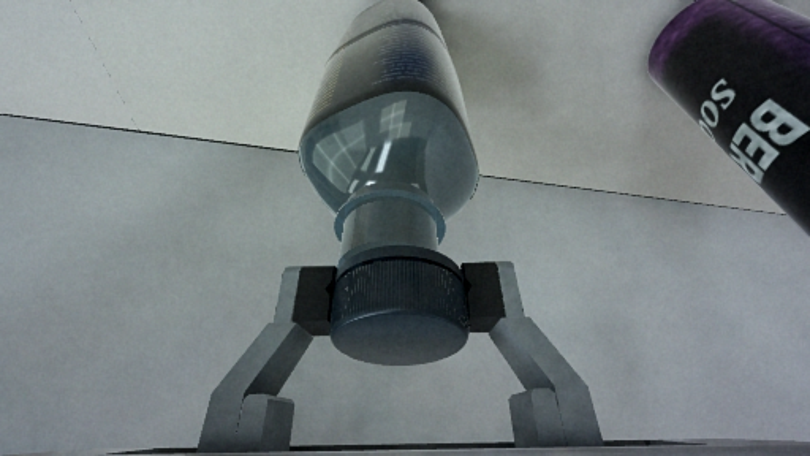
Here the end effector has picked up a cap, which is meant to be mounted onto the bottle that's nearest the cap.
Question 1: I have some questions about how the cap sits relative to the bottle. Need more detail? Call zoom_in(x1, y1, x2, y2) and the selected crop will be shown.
zoom_in(330, 170, 540, 380)
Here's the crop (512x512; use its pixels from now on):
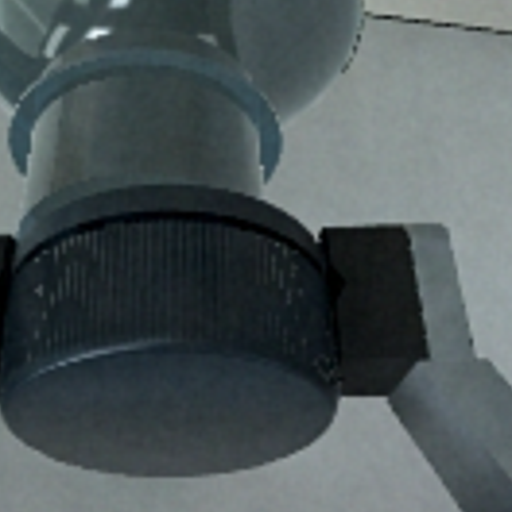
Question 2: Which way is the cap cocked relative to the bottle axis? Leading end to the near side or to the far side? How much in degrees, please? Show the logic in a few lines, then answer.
If it were straight, the cap would be seen about 60° from end-on
It's seen about 59° from end-on
Its tail end leans 60 - 59 = 1° to the near side, so its leading end points to the far side
=> 1° to the far side
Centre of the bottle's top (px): [142, 249]
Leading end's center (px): [169, 277]
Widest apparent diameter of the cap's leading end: 309 px
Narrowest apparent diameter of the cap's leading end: 163 px
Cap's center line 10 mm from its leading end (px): [169, 350]
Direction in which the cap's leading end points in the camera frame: [-0.01, -0.76, 0.65]
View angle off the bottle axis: 58°
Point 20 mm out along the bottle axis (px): [138, 397]
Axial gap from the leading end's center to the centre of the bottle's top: 4.4 mm
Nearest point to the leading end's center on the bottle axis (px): [141, 278]
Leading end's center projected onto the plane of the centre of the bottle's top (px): [169, 247]
